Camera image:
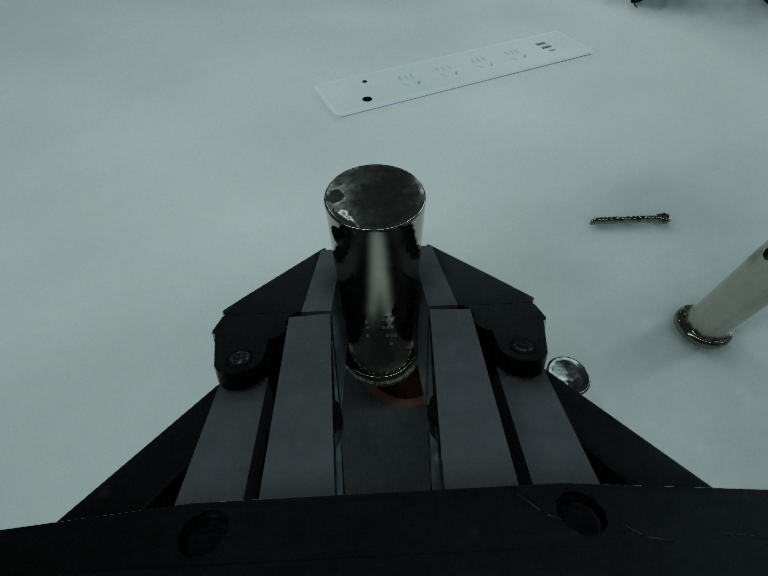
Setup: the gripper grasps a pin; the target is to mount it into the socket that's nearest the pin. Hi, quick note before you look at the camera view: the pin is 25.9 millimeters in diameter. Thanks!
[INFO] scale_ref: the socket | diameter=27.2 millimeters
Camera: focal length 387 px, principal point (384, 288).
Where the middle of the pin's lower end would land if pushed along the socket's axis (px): (381, 370)
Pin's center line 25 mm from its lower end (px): (379, 308)
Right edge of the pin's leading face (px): (420, 351)
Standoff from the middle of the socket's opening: 14.7 mm
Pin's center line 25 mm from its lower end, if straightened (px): (379, 307)
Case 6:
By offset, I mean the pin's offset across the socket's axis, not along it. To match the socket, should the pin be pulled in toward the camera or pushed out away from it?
Pushed out
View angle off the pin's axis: 27°
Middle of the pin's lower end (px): (380, 350)
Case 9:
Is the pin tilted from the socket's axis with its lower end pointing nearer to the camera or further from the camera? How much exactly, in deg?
0°
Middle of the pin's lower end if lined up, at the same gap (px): (406, 342)
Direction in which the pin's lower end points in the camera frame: [0.01, 0.60, 0.80]
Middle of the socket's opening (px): (405, 362)
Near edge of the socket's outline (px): (404, 398)
